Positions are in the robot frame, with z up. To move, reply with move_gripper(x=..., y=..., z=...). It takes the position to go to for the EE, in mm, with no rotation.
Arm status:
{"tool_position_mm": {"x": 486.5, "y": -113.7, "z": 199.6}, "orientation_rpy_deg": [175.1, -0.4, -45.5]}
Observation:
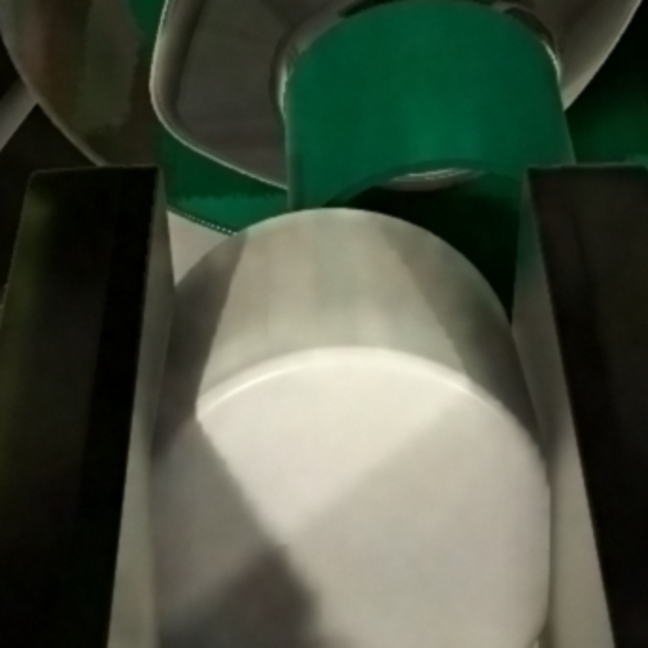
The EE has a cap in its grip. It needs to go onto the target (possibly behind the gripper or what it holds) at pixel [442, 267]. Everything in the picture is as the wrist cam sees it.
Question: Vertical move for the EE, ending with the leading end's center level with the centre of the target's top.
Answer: move_gripper(x=486.5, y=-113.7, z=190.9)
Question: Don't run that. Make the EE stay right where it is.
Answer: move_gripper(x=486.5, y=-113.7, z=199.6)
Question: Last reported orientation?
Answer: [175.1, -0.4, -45.5]
